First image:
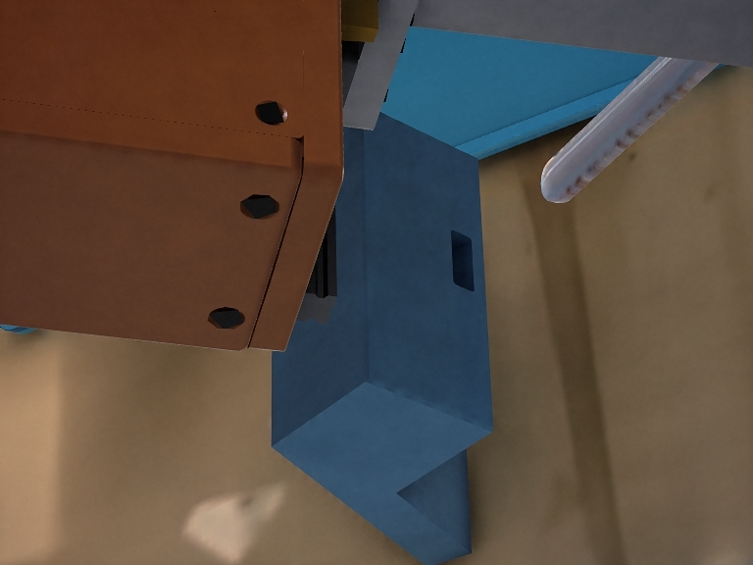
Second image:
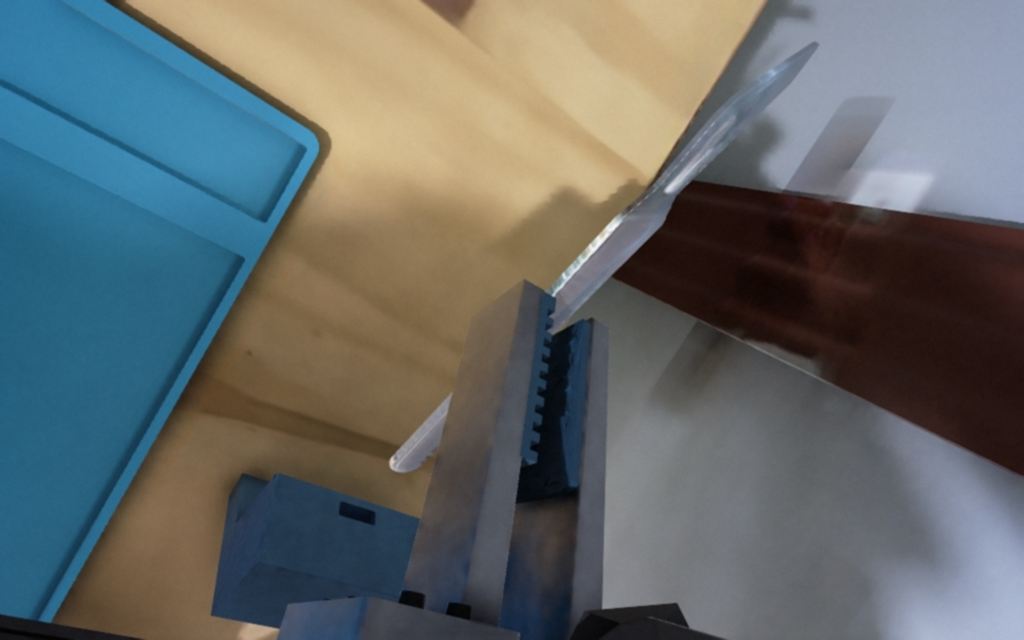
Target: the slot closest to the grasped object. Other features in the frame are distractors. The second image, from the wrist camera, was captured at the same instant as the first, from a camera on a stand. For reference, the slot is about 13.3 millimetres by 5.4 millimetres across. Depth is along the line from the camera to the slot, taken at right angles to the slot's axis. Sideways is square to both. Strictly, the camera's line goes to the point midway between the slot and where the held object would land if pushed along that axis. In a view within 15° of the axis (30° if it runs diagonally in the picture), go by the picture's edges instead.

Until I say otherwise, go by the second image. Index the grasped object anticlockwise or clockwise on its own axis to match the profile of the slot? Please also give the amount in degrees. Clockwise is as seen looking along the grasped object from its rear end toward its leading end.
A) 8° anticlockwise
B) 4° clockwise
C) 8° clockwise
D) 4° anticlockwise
C

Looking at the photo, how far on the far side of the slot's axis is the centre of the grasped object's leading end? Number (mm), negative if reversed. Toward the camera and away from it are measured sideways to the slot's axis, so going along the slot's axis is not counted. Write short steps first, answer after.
The second image: leading end at (397, 469), slot at (357, 513)
The first image: leading end at (544, 192), slot at (462, 260)
Let g be the gap along the axis, d the offset away from the second image's camera, and s the offset to the right in the second image
s ≈ -0.3 mm
In the second image it looks 16.9 mm out along the axis: 0.69 g + 0.72 d = 16.9
In the first image it looks -1.5 mm across the axis (down is positive): 0.98 d + 0.2 s = -1.5
Solving: g = 26.0 mm, d = -1.5 mm
So: -1.5

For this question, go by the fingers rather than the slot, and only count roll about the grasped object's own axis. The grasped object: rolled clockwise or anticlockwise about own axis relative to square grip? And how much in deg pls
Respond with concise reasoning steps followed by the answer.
Across its leading end, its midline runs from (387, 467) to (406, 471)
Square in the fingers, that would run from (387, 466) to (406, 473)
So it's rolled about 10° anticlockwise
So: Anticlockwise, 10°

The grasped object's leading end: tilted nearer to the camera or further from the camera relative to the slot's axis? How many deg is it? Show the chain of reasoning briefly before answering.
If it were straight, the grasped object would be seen about 49° from end-on
It's seen about 43° from end-on
Its rear end leans 49 - 43 = 6° nearer to the camera, so its leading end points further from the camera
So: Further, 6°
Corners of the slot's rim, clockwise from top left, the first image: (450, 228), (471, 238), (474, 292), (453, 283)
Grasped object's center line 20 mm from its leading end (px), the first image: (607, 133)
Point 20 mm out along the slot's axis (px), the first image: (528, 213)
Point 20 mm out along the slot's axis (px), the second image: (390, 478)
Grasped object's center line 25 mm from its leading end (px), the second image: (440, 425)
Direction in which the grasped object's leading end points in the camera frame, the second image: [-0.60, 0.64, 0.48]
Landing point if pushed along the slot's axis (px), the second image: (354, 515)
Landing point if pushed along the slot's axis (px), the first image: (458, 254)

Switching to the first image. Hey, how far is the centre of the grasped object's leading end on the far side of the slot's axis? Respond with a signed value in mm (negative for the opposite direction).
0.0
